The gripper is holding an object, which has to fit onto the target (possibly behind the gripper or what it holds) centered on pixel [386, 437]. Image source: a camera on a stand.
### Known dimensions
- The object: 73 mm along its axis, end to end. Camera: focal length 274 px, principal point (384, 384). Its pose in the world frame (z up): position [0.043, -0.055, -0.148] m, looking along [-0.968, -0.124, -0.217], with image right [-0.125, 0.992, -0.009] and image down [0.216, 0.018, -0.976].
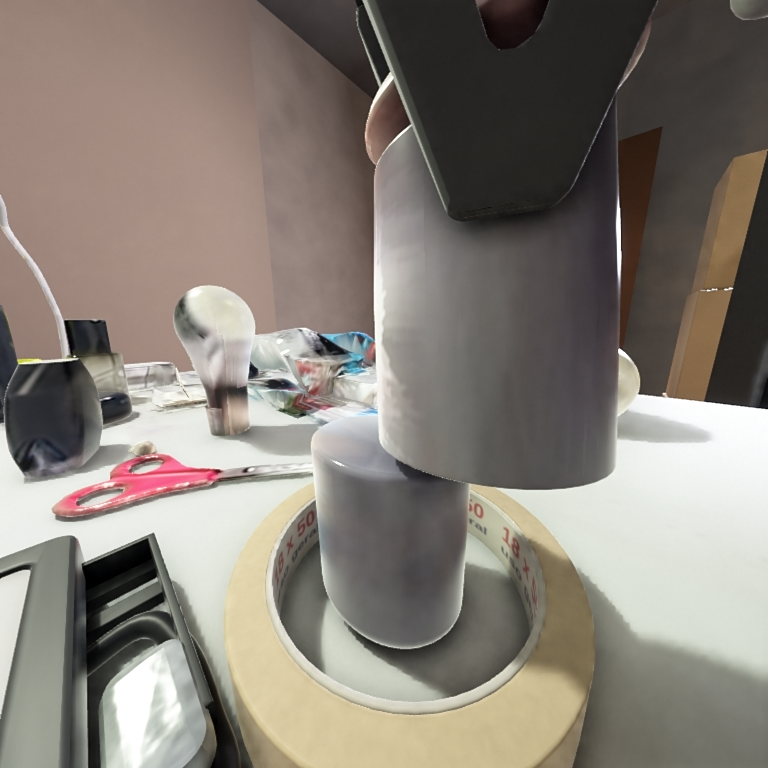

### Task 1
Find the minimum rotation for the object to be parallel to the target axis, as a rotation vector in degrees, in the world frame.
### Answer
[-3, 2, 0]

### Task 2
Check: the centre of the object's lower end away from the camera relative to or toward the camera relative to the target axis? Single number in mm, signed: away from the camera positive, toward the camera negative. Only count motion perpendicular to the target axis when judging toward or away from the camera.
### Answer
-11

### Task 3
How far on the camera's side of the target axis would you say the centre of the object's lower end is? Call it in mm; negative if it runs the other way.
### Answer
11

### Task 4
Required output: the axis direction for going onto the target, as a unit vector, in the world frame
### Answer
[0.00, 0.00, -1.00]

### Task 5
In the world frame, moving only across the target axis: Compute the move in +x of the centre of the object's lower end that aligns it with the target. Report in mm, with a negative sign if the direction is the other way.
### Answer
-12

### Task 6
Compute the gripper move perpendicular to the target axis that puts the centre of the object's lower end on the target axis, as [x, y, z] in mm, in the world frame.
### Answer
[-12.4, -23.0, 0.0]

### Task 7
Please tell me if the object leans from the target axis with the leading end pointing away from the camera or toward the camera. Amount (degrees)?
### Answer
2° toward

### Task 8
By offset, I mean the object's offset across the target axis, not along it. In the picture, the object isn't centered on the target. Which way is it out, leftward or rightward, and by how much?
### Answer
Rightward, 23 mm

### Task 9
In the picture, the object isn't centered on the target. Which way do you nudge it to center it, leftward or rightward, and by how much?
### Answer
Leftward, 23 mm

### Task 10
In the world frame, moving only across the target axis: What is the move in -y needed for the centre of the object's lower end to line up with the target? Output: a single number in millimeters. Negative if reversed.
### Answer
23

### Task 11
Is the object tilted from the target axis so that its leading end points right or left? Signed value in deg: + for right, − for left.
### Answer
4

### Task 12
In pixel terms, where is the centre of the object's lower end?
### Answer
(477, 439)

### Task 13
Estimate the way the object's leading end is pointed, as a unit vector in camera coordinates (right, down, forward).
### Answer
[0.07, 0.98, 0.18]

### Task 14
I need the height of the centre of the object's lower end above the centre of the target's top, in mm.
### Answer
6

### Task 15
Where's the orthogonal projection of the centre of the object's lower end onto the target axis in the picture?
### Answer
(386, 418)

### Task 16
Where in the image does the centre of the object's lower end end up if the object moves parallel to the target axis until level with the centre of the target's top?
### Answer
(476, 462)
